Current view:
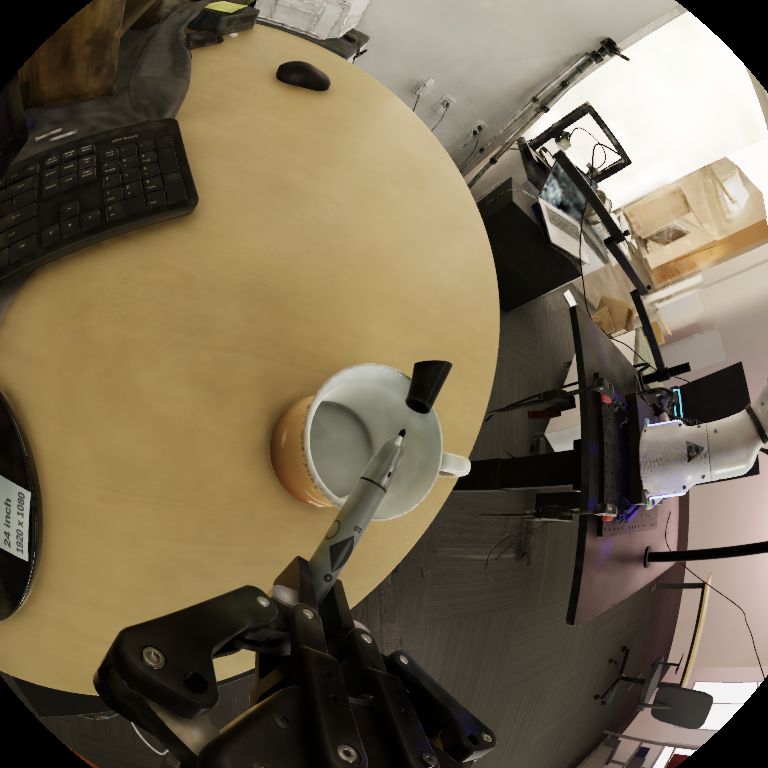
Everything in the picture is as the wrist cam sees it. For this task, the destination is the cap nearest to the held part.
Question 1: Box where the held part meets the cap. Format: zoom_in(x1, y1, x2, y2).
zoom_in(350, 350, 460, 460)
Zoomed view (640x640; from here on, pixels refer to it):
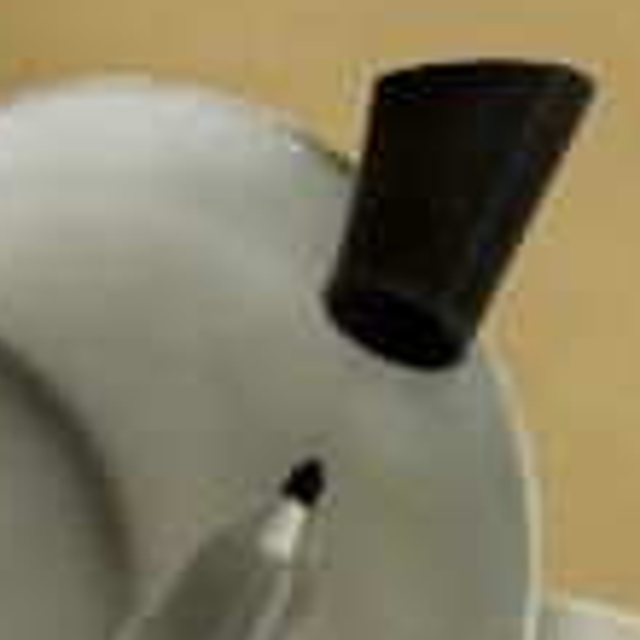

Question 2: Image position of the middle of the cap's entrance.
[392, 326]

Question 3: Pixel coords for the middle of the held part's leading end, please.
[322, 452]

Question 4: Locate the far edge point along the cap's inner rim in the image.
[378, 354]

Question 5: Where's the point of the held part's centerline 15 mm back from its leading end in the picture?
[249, 584]

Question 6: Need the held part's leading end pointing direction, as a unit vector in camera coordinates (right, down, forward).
[0.47, -0.73, 0.51]

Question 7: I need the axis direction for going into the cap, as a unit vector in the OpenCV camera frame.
[0.44, -0.76, 0.48]

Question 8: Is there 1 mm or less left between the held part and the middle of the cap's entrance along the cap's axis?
No

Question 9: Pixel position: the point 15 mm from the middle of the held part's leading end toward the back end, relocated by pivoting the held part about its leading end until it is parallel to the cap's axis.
[253, 588]

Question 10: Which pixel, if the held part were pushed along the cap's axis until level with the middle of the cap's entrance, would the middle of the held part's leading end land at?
[407, 282]

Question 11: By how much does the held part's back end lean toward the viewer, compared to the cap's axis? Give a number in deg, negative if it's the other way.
2

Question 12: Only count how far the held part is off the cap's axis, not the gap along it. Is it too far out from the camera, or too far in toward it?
Too far in toward the camera, 9.5 mm.

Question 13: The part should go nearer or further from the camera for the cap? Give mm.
Further, 9.5 mm.
